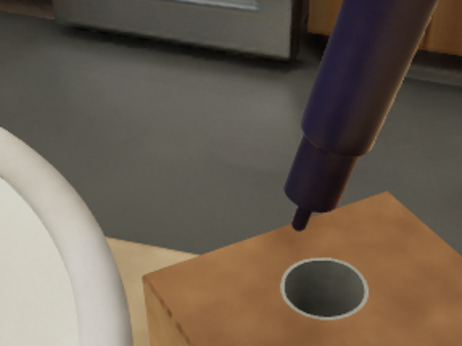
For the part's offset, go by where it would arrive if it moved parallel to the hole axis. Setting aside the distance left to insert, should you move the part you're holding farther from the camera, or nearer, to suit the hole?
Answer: Nearer
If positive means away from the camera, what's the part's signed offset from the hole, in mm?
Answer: +0.7 mm
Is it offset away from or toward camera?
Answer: Away
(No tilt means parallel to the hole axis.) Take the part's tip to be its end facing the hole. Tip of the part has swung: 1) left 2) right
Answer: 1
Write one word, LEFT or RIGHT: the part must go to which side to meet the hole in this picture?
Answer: RIGHT
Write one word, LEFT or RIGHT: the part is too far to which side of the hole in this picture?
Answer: LEFT
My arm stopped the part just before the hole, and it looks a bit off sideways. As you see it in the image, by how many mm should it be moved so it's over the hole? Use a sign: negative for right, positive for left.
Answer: -5.5 mm
